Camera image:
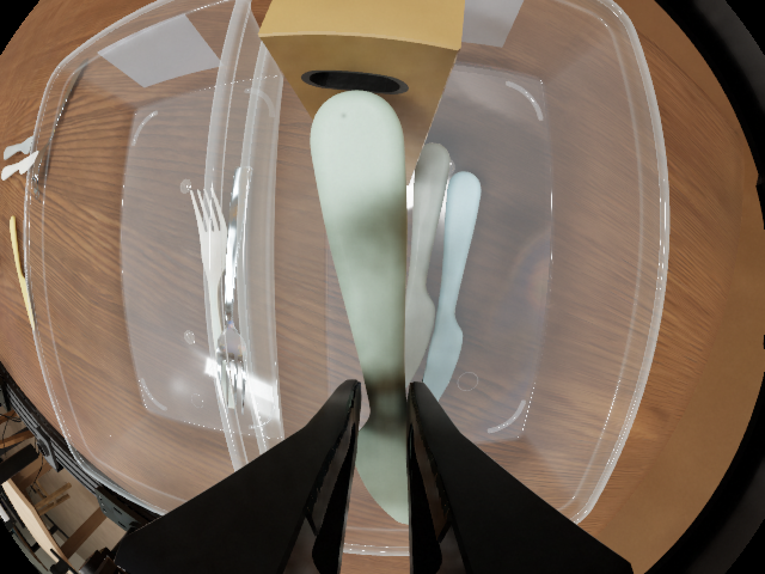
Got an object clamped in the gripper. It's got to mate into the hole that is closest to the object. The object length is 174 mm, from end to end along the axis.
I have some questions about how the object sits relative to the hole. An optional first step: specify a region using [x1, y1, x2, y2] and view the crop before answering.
[160, 0, 570, 410]
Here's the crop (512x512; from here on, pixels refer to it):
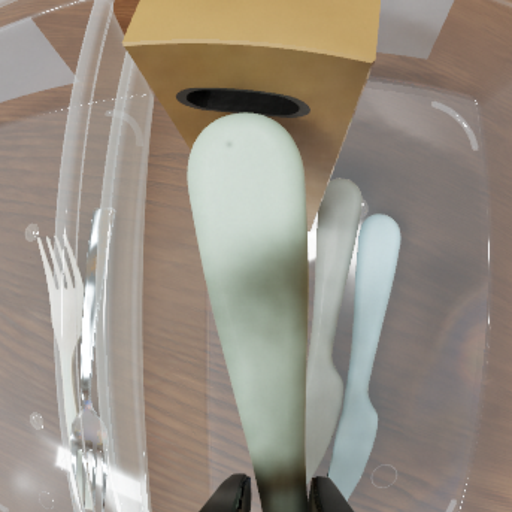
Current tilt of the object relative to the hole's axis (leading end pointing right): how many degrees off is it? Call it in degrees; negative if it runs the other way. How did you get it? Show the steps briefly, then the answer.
Leading end at [237, 114]
50 mm back along its center line: [266, 359]
If it were straight, that would be at [192, 369]
The difference has a component of 75.1 px right
At about 5.08 px/mm, that's 75.1 / 5.08 = 14.8 mm
Its back end leans asin(14.8 / 50) = 17° that way, so its leading end points left
Answer: -17
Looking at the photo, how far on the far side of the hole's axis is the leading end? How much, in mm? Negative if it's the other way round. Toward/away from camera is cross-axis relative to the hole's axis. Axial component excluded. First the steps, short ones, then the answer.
Leading end at [237, 114], hole at [241, 102]
Gap along the axis ≈ 4.1 mm
Pushed straight in, it lands at [241, 97]
Its miss has a component of 4.8 px towards the camera
Scale that way ≈ 2.3 px/mm
Offset = 4.8 / 2.3 = 2.1 mm
Answer: -2.1
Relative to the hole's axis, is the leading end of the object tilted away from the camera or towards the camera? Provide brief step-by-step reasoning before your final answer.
If it were straight, the object would be seen about 63° from end-on
It's seen about 72° from end-on
Its back end leans 72 - 63 = 9° away from the camera, so its leading end points towards the camera
Answer: towards
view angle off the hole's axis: 61 degrees
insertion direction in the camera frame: [0.16, -0.98, -0.14]
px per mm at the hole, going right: 5.0
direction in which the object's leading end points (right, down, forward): [-0.11, -0.94, -0.33]
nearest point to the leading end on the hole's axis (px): [237, 119]
